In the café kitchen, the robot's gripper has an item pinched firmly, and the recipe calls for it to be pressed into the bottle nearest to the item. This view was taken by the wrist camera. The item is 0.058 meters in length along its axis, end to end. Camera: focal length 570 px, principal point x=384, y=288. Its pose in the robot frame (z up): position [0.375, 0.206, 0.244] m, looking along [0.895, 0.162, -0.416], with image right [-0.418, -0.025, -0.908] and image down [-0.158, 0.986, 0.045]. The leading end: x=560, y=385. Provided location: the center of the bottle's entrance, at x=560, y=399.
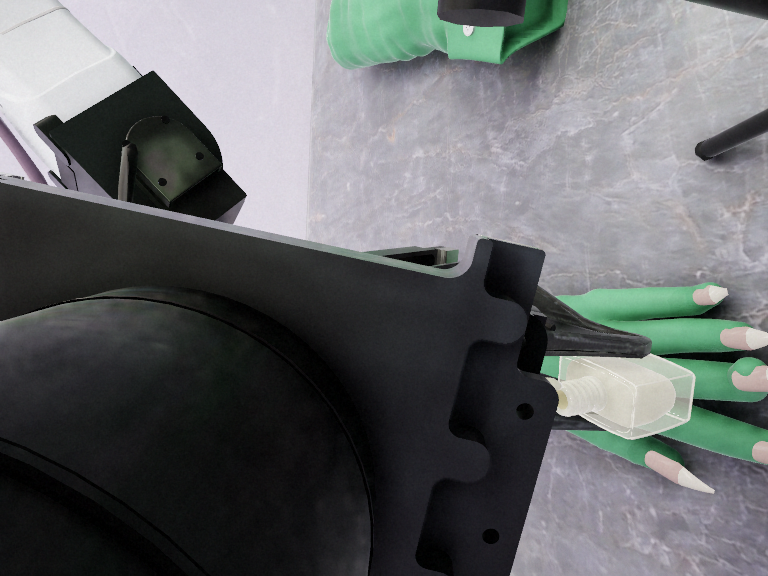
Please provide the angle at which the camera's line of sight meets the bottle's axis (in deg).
50°
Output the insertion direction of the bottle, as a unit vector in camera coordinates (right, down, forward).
[0.91, -0.05, 0.42]
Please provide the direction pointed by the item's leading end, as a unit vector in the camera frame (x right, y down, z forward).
[0.93, 0.17, 0.32]
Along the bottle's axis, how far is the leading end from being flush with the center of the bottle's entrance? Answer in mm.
3.4 mm
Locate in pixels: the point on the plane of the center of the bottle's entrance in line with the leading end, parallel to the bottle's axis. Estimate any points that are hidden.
x=568, y=384
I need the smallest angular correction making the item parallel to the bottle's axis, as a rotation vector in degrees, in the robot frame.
[-11, -7, 0]
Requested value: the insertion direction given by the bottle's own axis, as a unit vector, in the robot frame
[0.00, 0.00, -1.00]
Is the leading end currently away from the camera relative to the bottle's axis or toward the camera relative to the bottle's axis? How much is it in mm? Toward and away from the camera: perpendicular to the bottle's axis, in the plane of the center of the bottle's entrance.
Toward, 5.6 mm
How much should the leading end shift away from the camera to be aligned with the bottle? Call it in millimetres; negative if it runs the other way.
5.6
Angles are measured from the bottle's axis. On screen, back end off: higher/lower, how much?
Higher, 13°
